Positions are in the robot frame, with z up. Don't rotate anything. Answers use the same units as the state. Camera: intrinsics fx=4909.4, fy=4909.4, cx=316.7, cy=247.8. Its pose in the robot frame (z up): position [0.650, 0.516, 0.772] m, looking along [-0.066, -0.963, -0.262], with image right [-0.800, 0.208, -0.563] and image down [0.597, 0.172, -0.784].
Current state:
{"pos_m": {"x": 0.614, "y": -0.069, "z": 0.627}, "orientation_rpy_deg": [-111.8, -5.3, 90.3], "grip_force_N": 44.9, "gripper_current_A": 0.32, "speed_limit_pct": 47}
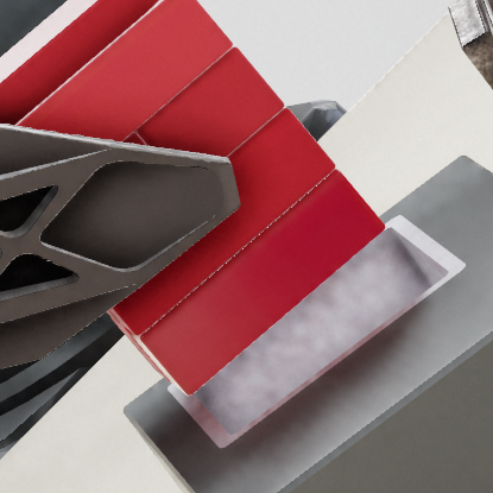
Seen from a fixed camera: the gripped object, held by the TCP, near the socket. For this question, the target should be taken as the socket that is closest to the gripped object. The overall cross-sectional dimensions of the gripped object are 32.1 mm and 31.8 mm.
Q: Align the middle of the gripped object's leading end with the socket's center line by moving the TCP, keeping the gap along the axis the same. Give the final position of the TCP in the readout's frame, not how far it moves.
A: {"x": 0.612, "y": -0.069, "z": 0.627}
